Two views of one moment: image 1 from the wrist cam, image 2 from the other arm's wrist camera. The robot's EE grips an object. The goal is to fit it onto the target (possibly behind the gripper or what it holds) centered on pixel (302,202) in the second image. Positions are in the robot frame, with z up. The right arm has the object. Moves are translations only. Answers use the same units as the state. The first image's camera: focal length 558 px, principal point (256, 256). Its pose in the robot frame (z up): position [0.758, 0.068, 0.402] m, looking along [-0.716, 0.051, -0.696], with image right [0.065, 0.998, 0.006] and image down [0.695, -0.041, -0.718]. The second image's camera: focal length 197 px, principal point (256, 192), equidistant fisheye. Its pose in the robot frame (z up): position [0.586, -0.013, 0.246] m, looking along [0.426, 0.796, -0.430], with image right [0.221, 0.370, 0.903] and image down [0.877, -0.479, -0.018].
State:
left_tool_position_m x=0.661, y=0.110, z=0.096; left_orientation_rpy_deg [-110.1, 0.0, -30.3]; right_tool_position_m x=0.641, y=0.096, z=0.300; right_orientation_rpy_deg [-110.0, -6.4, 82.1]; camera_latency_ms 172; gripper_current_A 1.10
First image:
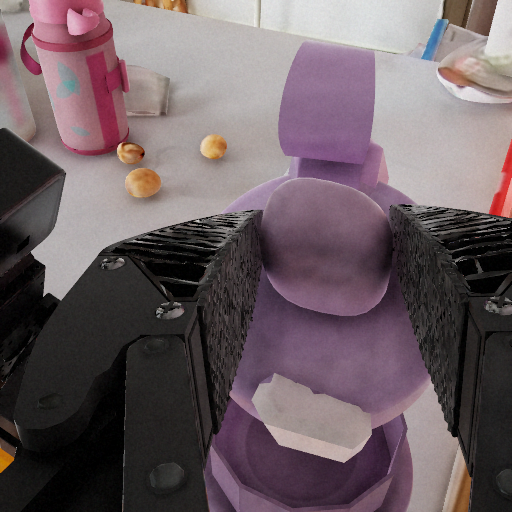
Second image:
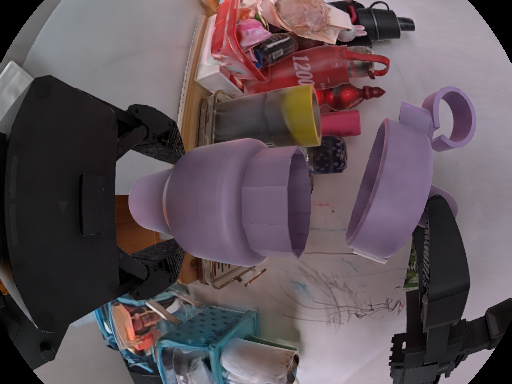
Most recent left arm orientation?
[-110.1, 0.0, -30.3]
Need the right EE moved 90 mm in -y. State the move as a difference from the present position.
x=0.000, y=-0.090, z=0.000
